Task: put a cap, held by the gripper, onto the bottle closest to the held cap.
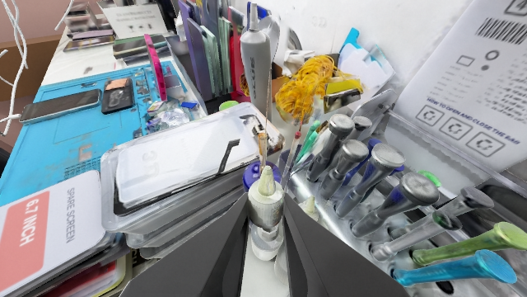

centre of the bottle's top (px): [268, 223]
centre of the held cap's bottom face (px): [265, 213]
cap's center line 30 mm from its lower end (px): [266, 179]
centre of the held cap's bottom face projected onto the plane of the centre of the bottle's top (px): [264, 232]
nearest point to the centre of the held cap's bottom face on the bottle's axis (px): [270, 202]
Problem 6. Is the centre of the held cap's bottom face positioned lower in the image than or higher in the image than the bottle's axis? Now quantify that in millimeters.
lower, 7 mm
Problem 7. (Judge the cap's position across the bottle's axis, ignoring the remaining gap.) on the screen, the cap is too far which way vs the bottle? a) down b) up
a
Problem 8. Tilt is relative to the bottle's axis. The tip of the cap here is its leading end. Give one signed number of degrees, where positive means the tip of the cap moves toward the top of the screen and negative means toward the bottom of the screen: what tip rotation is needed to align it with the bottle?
19
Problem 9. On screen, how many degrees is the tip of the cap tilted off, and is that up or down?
19°, down
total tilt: 19 degrees
